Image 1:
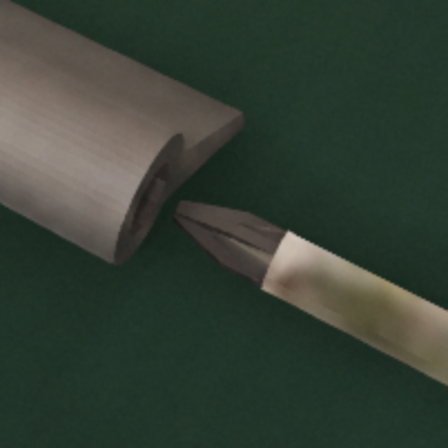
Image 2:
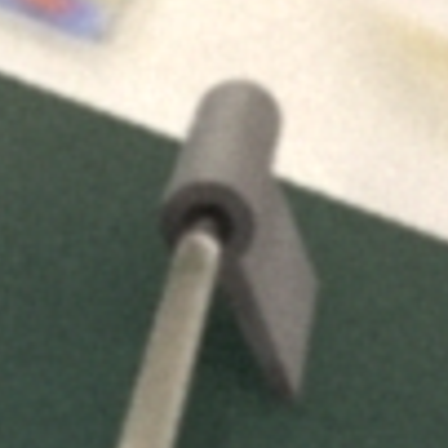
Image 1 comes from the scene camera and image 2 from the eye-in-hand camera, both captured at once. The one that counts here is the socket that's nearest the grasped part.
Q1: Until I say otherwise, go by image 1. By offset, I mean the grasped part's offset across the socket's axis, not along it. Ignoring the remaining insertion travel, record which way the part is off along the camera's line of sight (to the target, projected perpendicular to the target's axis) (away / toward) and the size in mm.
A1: Toward, 2 mm

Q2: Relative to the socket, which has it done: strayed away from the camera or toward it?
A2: toward
